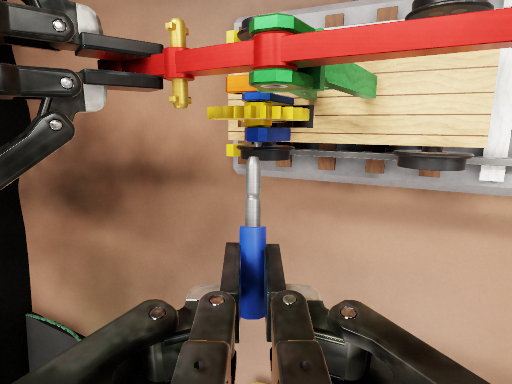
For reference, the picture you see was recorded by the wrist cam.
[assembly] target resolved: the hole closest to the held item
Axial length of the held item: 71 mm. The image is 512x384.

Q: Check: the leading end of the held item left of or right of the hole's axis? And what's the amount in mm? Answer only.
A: Left, 8.8 mm
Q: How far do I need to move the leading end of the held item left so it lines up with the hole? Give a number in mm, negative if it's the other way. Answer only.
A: -8.8
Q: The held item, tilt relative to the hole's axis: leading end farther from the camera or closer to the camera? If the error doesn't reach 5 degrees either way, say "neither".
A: Farther
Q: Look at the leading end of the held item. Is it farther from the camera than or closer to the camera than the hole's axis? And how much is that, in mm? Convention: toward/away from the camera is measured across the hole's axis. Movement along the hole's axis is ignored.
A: Hard to tell from this view: probably between 12.0 mm closer and 3.0 mm farther. A closer look or another angle would help.
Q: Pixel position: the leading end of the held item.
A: (253, 157)
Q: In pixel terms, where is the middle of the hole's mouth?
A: (274, 86)
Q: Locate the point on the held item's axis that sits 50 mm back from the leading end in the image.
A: (252, 267)
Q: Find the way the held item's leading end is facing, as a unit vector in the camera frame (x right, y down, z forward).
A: [0.01, -1.00, 0.02]
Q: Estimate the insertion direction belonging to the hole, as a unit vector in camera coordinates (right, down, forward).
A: [0.01, -0.98, -0.19]
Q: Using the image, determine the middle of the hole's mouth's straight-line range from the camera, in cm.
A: 15.5 cm
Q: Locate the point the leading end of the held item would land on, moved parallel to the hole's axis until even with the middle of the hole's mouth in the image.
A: (254, 85)
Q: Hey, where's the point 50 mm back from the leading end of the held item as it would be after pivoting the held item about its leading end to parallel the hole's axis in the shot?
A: (252, 260)
